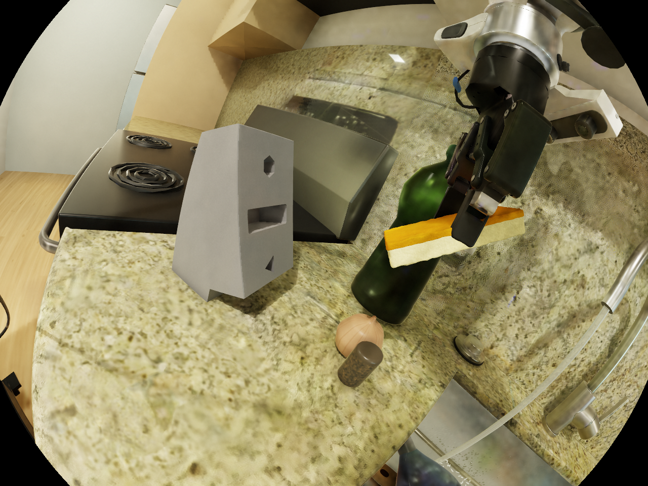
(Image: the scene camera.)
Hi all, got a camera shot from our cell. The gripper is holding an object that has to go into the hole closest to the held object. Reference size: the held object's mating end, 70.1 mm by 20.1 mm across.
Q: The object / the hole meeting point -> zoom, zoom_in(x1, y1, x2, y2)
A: zoom_in(190, 60, 560, 430)
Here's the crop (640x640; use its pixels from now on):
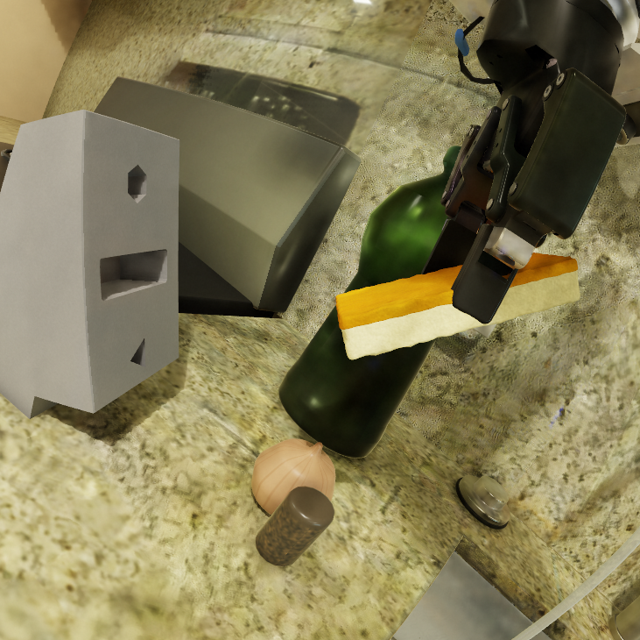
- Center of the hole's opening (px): (137, 271)
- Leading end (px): (339, 323)
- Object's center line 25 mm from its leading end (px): (388, 311)
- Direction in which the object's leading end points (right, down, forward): [-0.93, 0.23, 0.27]
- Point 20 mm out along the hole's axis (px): (167, 273)
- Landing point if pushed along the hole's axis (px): (133, 301)
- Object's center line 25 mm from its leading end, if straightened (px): (389, 328)

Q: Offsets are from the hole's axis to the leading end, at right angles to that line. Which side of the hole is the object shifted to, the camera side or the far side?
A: The camera side, 2.2 mm.

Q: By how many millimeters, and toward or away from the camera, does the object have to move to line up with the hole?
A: 2.2 mm away from the camera.

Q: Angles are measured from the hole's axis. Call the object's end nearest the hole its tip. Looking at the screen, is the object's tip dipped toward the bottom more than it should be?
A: Yes

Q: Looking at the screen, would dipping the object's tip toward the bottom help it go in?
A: No

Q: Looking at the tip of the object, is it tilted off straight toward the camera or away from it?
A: Toward

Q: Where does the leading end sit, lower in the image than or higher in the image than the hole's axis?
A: Lower

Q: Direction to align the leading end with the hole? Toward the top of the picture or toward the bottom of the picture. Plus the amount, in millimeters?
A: 17.8 mm up
